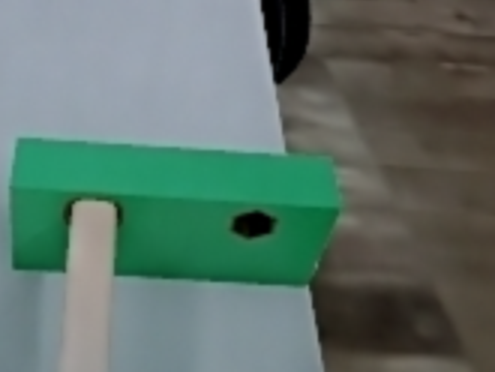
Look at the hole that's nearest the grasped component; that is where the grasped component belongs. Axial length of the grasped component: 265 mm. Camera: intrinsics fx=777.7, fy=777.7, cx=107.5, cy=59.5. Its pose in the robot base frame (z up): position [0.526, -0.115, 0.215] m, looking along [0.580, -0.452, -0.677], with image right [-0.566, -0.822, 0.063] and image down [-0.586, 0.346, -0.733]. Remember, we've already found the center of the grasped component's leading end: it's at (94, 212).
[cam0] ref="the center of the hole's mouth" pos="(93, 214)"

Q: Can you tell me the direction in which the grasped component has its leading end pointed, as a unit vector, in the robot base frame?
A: [0.80, -0.60, 0.01]

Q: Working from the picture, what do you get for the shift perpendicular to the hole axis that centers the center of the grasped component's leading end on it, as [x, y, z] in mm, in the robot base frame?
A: [0.1, 0.1, -2.4]

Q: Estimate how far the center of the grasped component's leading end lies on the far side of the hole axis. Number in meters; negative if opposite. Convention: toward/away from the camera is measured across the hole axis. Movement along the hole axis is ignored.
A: -0.0024
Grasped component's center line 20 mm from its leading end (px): (90, 270)
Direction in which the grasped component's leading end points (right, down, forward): [0.04, -0.68, 0.73]
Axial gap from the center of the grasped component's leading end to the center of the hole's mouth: 0.0008 m
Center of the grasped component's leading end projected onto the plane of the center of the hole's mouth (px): (94, 210)
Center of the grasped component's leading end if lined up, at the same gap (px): (93, 217)
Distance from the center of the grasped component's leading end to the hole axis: 0.0025 m
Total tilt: 1°
